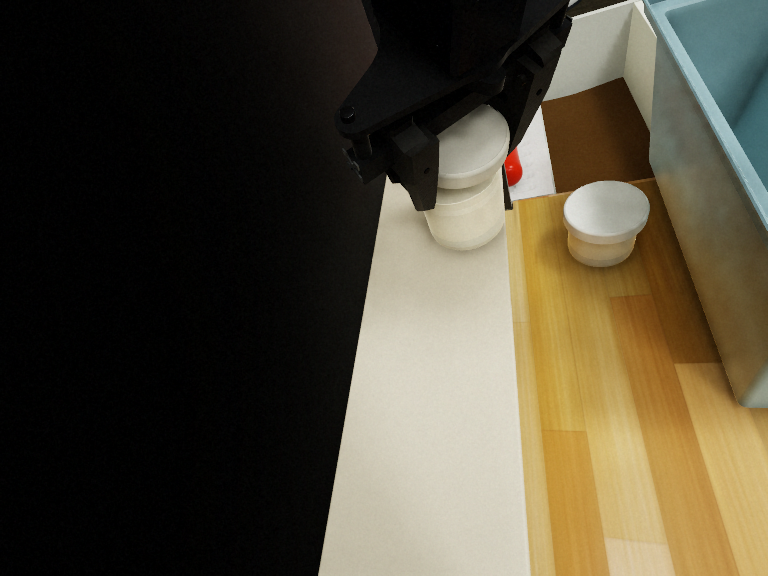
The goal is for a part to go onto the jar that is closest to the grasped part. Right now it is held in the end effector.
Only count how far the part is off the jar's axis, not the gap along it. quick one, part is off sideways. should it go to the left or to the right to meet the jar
to the left
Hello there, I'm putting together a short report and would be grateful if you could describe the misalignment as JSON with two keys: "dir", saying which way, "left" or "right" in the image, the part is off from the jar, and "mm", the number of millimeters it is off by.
{"dir": "right", "mm": 3.6}
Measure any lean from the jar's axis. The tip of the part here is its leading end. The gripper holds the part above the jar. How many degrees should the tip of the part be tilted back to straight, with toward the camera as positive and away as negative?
+11.5°
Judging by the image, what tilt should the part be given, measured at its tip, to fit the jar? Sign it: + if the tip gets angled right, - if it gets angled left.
7.5°
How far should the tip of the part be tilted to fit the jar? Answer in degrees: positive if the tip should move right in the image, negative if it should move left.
+7.5°
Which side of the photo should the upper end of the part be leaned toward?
The left.
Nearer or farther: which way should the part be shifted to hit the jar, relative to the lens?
Nearer
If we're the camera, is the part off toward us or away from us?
away from us
